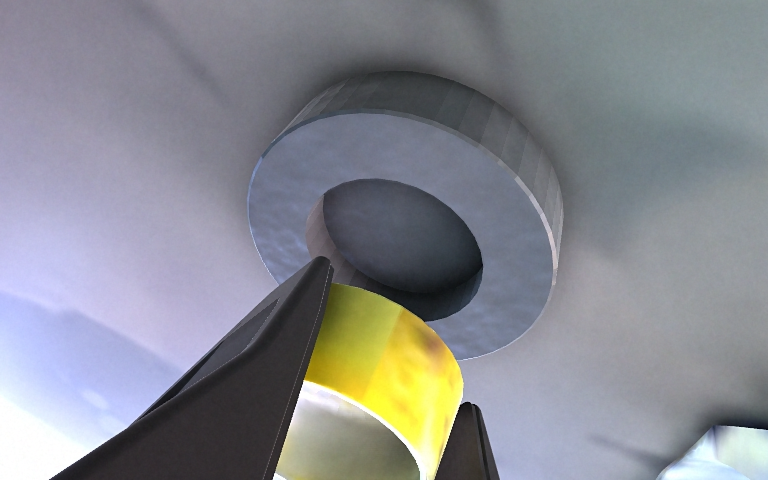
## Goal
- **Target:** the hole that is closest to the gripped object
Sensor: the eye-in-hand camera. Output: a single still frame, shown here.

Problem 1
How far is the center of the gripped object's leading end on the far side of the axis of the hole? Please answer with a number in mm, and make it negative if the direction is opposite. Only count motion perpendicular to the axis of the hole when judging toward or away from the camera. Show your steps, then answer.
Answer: Leading end at x=357, y=358, hole at x=390, y=257
Gap along the axis ≈ 32.1 mm
Pushed straight in, it lands at x=407, y=245
Its miss has a component of 17.0 px towards the camera
Scale that way ≈ 3.24 px/mm
Offset = 17.0 / 3.24 = 5.2 mm
Answer: -5.2

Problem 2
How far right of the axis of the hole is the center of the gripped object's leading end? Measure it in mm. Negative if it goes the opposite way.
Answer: 2.4
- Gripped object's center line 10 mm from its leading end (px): x=336, y=405
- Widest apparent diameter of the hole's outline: 186 px
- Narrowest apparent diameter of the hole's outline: 132 px
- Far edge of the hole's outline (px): x=366, y=311
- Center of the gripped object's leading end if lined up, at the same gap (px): x=338, y=368
